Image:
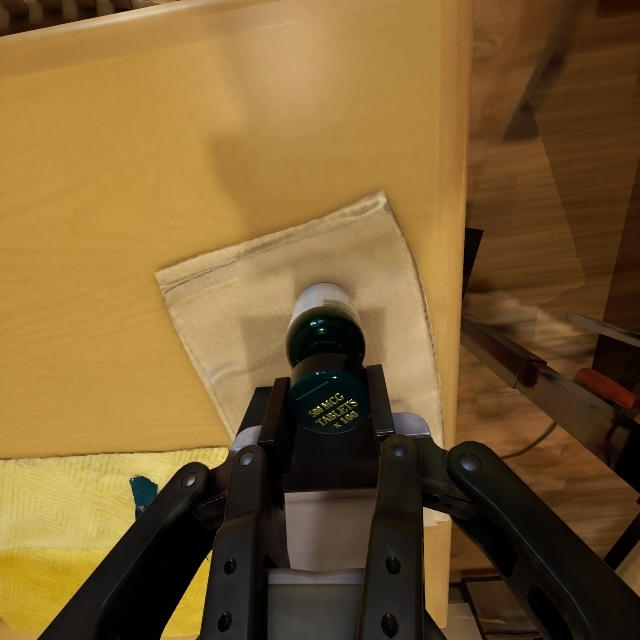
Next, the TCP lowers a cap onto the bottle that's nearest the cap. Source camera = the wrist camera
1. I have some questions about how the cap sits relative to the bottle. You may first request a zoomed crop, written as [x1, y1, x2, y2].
[250, 330, 380, 460]
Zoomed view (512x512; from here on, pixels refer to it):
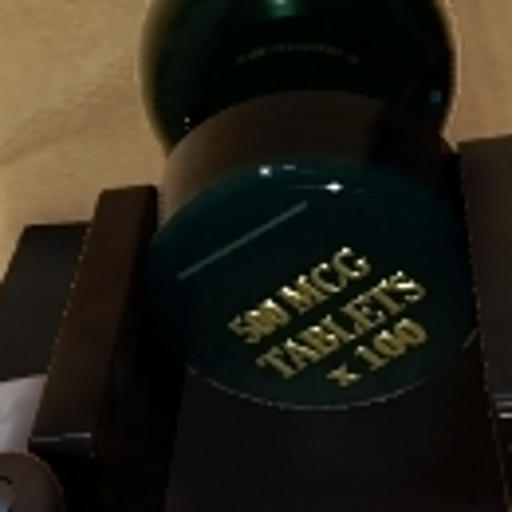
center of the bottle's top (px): (298, 156)
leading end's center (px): (313, 213)
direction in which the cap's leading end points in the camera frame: [0.02, -0.51, 0.86]
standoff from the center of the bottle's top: 8.0 mm
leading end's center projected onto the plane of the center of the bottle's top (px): (312, 179)
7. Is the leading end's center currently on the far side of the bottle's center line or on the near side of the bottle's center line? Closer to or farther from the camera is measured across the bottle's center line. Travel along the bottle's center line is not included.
far side
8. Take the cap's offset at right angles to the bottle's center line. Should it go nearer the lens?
Yes
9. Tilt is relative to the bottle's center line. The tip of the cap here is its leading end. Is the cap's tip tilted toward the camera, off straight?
Yes.
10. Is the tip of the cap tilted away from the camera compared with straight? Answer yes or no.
no
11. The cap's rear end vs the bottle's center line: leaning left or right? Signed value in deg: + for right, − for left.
-1
